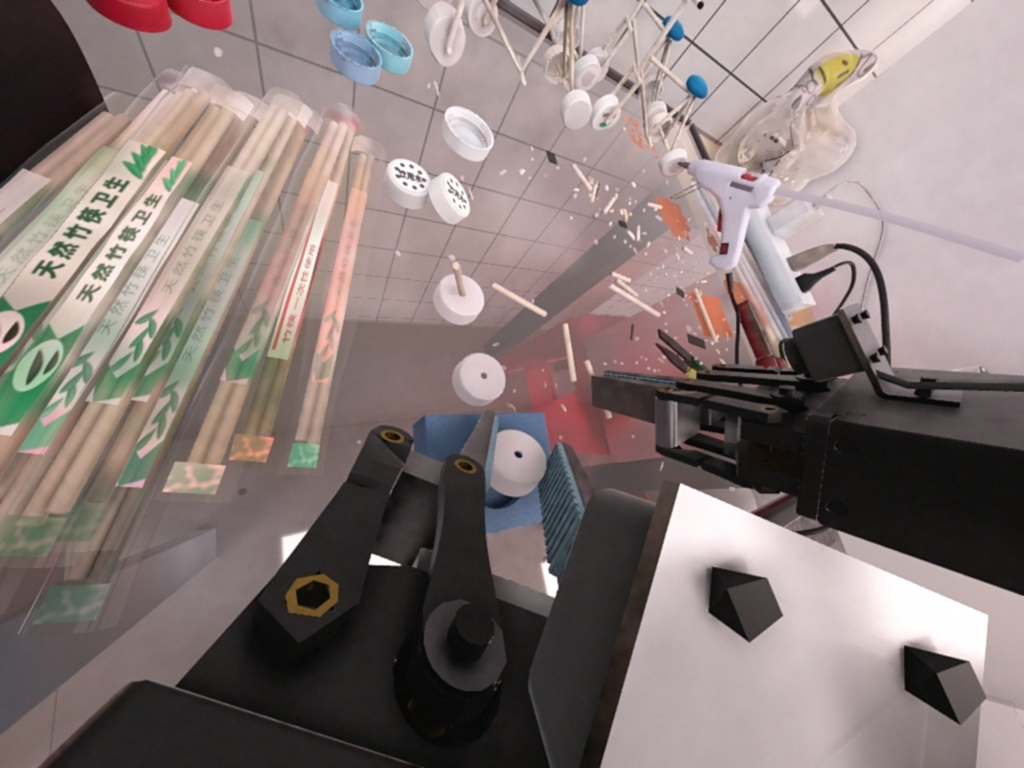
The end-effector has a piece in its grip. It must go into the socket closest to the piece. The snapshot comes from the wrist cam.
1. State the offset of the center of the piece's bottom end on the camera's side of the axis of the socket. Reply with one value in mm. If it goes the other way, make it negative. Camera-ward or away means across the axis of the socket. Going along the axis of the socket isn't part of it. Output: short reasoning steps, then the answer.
Leading end at [509, 467], socket at [498, 471]
Gap along the axis ≈ 6.6 mm
Pushed straight in, it lands at [503, 468]
Its miss has a component of 6.2 px away from the camera
Scale that way ≈ 1.77 px/mm
Offset = 6.2 / 1.77 = 3.5 mm
Final answer: -3.5
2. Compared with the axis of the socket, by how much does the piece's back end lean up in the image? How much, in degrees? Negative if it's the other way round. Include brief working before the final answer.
Leading end at [509, 467]
10 mm back along its center line: [517, 455]
If it were straight, that would be at [520, 464]
The difference has a component of 9.4 px up in the image
At about 2.21 px/mm, that's 9.4 / 2.21 = 4.3 mm
Its back end leans asin(4.3 / 10) = 25° that way, so its leading end points down in the image
Final answer: +25
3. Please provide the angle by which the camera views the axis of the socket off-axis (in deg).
28°
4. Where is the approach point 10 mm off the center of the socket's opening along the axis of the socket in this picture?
[507, 469]
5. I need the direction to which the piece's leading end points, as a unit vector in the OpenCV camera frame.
[-0.36, 0.69, 0.63]
